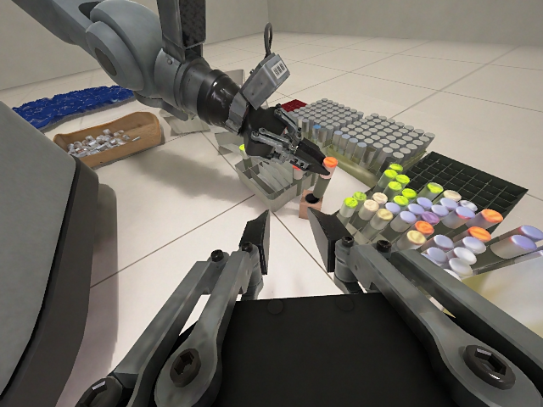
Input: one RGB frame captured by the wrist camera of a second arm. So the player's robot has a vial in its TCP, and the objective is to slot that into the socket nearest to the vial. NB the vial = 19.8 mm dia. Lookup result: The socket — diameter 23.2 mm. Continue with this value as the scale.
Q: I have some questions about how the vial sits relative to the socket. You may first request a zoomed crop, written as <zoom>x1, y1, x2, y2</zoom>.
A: <zoom>270, 140, 370, 240</zoom>
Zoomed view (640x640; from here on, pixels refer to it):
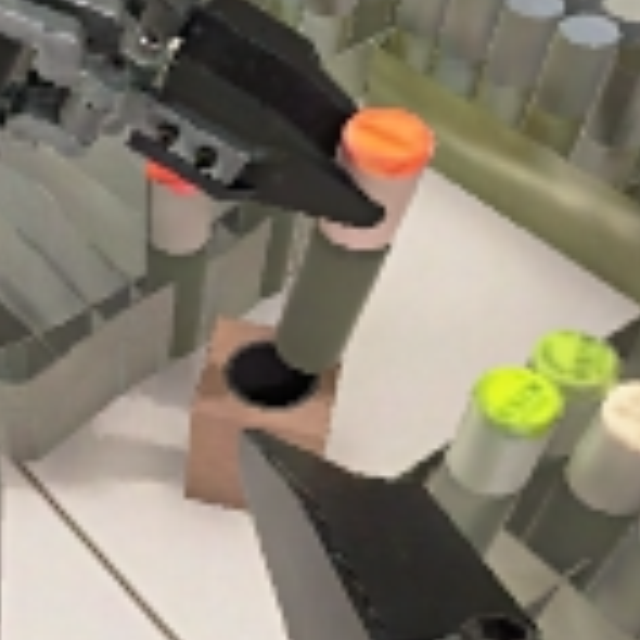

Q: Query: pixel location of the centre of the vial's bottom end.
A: (307, 347)

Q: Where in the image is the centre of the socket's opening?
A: (271, 374)

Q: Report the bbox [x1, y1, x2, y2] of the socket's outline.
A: [229, 343, 314, 406]

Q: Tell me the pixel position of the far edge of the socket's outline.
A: (277, 343)

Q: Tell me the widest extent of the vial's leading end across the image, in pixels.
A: 69 px

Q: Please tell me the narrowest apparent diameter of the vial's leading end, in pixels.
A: 51 px

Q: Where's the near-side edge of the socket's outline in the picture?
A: (265, 406)

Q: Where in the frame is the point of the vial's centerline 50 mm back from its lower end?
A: (356, 223)

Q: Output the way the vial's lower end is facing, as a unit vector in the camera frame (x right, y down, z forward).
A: [0.00, 0.56, 0.83]

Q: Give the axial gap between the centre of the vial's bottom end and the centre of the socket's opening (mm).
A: 2.6 mm

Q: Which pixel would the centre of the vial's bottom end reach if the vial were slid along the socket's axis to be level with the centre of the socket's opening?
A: (306, 353)

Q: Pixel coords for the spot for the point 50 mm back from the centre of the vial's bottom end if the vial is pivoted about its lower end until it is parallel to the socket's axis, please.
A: (334, 214)

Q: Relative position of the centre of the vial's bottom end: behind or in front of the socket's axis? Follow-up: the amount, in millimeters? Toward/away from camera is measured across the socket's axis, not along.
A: Behind, 9.8 mm

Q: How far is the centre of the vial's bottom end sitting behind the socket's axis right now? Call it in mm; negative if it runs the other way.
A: 9.8
